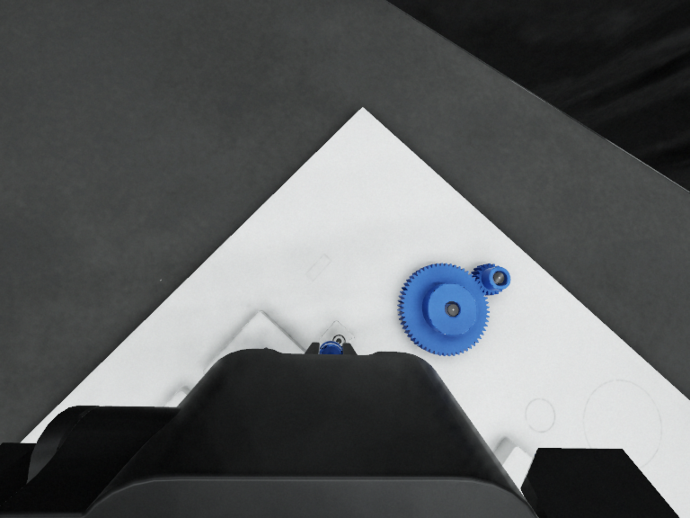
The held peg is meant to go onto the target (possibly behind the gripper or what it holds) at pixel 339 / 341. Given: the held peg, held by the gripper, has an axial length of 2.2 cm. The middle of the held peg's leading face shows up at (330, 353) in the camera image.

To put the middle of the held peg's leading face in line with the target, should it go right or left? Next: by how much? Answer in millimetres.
right, 6 mm

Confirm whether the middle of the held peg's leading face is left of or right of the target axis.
left

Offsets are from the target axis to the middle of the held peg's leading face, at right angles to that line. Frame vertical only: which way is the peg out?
Toward the bottom

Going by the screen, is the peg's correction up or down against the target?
The correction is up on the screen.

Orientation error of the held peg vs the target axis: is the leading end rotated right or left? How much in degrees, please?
Unclear from this view: somewhere between 14 degrees left and 26 degrees right. I'd look again from closer, or from another side.

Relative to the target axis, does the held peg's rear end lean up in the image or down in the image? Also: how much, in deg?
Hard to tell from this view: somewhere between 10 degrees up and 29 degrees down. I'd look again from closer, or from another side.
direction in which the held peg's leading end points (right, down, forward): [-0.04, 0.17, 0.99]

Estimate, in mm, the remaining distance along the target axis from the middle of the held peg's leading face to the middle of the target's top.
Unclear when looking along the axis: probably 2 to 23 mm. A side view would help.
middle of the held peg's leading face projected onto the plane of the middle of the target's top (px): (329, 349)
